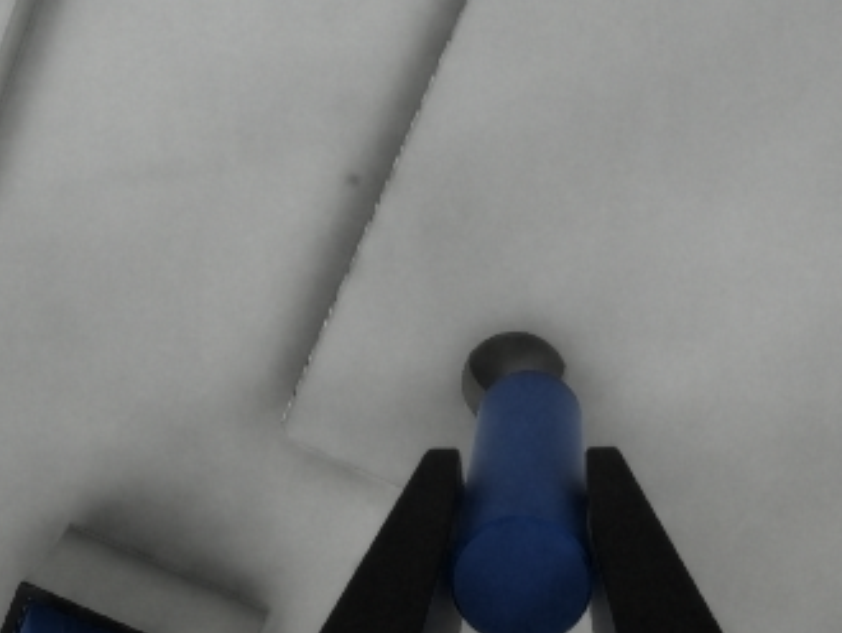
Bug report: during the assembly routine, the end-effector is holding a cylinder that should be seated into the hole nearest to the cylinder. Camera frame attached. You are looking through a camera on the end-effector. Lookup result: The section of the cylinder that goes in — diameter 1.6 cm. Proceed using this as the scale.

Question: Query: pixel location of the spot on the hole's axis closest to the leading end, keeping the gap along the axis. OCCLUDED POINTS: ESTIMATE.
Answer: [514, 395]
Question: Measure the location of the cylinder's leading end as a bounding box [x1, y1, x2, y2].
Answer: [478, 368, 582, 467]
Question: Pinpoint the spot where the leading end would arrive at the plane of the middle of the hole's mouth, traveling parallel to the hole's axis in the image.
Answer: [530, 405]
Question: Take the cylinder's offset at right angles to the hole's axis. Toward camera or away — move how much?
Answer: 4 mm toward the camera.
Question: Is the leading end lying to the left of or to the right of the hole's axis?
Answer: Right
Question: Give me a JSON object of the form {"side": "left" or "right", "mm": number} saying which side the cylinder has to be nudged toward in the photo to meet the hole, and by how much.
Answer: {"side": "left", "mm": 3}
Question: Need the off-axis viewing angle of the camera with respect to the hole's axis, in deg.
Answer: 20 degrees
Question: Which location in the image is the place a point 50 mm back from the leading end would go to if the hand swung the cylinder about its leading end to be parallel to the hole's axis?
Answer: [523, 585]
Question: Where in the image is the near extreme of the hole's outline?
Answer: [518, 331]
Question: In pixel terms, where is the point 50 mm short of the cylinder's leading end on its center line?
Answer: [522, 581]
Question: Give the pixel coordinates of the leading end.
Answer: [529, 418]
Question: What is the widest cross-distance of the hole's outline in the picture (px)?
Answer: 106 px
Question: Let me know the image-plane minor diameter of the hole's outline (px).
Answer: 100 px
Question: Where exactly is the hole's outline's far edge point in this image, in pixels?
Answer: [512, 433]
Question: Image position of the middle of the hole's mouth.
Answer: [515, 383]
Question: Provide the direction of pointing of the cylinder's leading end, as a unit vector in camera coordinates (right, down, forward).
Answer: [0.05, -0.19, 0.98]
